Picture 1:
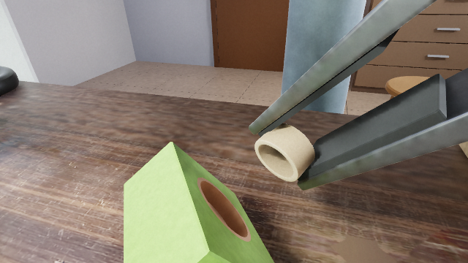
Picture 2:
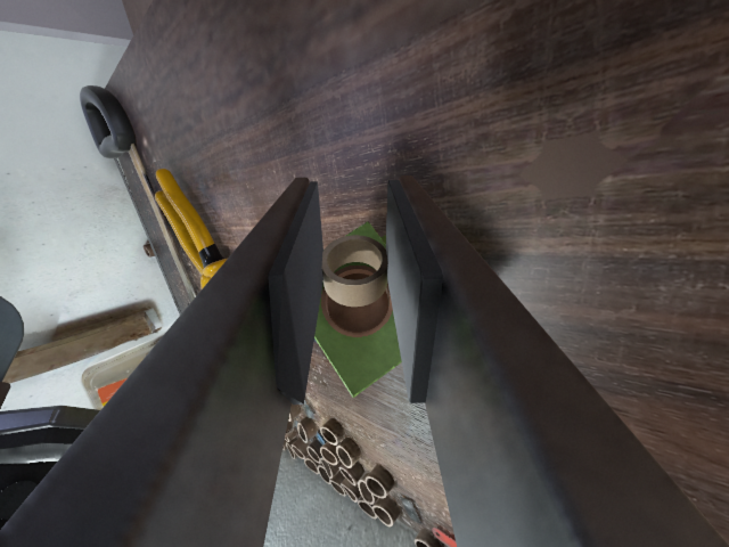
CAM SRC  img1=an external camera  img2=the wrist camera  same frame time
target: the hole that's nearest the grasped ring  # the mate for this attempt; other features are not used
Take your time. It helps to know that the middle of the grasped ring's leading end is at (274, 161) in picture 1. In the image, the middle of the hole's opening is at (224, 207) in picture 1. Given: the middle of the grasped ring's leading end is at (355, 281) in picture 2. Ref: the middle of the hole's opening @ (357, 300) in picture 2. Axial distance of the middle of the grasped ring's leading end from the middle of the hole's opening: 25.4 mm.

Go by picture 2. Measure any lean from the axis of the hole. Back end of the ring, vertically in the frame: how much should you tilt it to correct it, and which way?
25°, down
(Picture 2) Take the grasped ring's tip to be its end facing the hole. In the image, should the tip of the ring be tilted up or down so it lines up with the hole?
up
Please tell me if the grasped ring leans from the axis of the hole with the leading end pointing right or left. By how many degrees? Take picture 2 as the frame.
0 deg
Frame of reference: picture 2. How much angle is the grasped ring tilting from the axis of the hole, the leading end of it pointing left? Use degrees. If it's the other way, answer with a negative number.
0
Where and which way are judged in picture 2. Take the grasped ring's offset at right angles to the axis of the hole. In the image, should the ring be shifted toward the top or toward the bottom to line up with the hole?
Toward the bottom
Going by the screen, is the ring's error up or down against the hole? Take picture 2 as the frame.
The error is up on the screen.
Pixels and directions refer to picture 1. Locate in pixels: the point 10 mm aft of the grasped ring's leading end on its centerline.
(290, 144)
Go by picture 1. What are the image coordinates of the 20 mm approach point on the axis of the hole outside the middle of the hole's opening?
(264, 171)
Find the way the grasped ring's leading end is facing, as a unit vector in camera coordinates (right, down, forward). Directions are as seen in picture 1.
[-0.68, 0.61, -0.40]
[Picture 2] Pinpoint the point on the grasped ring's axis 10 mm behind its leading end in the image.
(354, 260)
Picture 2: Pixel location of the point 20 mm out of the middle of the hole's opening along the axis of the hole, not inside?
(355, 289)
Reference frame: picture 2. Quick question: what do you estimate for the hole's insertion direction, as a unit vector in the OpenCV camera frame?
[0.01, 0.26, 0.97]
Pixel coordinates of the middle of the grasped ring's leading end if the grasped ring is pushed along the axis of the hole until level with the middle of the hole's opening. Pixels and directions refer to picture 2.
(357, 296)
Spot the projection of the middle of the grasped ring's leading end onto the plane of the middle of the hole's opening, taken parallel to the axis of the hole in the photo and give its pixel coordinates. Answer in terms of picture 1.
(225, 206)
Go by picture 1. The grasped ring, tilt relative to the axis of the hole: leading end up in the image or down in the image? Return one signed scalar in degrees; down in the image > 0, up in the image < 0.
4
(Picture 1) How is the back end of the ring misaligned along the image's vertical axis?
Tilted up
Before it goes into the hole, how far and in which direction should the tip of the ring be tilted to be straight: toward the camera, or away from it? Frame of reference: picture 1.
25° away from the camera
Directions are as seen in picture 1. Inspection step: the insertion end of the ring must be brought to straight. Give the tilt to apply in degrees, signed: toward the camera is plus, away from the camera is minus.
-25°
